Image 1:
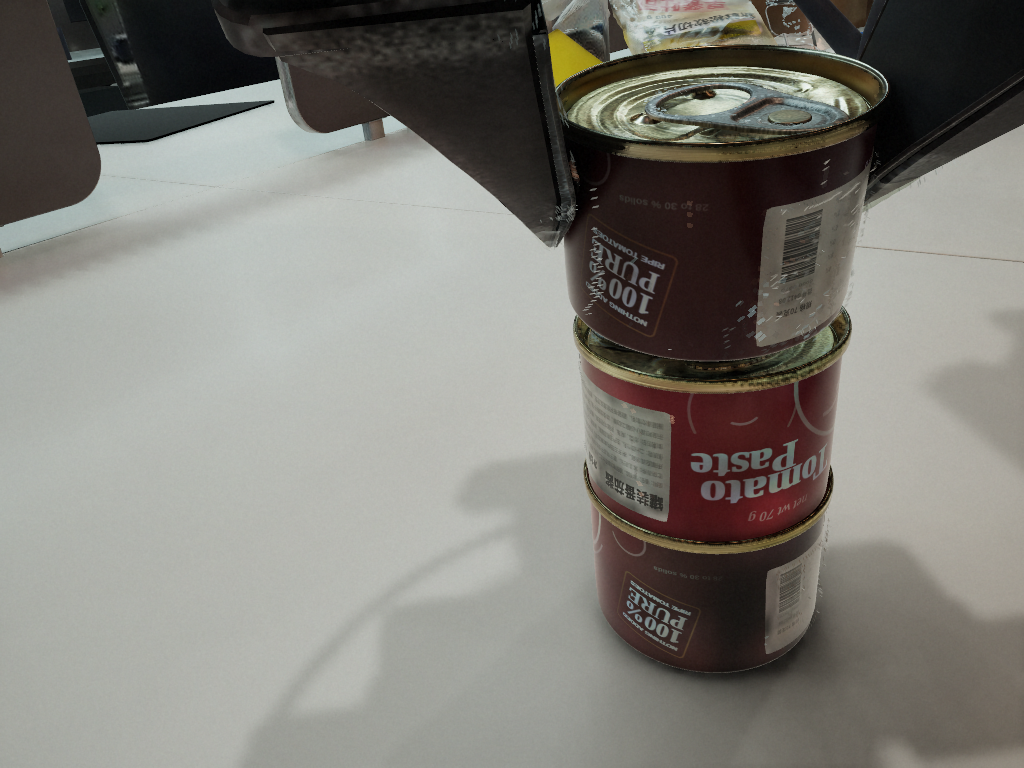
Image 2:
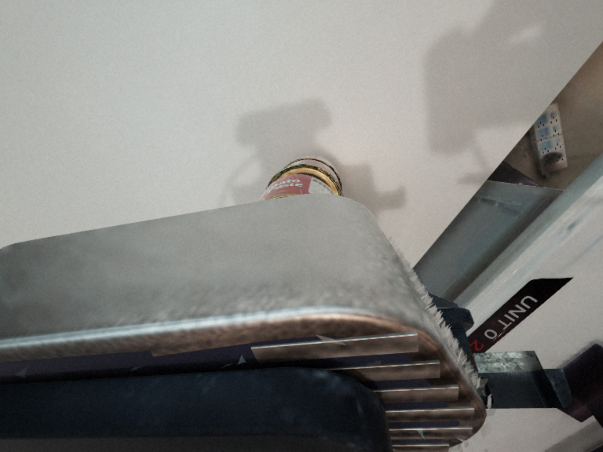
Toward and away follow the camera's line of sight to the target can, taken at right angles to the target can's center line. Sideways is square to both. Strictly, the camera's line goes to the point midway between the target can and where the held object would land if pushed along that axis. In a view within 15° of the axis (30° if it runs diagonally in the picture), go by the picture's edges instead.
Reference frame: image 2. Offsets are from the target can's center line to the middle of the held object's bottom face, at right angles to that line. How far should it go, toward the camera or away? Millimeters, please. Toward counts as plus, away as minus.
+3 mm
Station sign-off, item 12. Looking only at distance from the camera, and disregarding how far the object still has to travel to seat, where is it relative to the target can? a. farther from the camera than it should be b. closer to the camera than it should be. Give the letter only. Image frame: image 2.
a
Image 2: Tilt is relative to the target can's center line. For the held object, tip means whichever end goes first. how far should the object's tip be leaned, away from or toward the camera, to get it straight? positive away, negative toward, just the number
+7.2°
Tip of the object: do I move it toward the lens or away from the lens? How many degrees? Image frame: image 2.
Away from the lens, 7.2°
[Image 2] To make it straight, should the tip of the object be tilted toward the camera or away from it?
The tip should be tilted 7.2° away from the camera.
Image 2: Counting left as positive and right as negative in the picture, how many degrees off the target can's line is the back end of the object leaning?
-4.0°
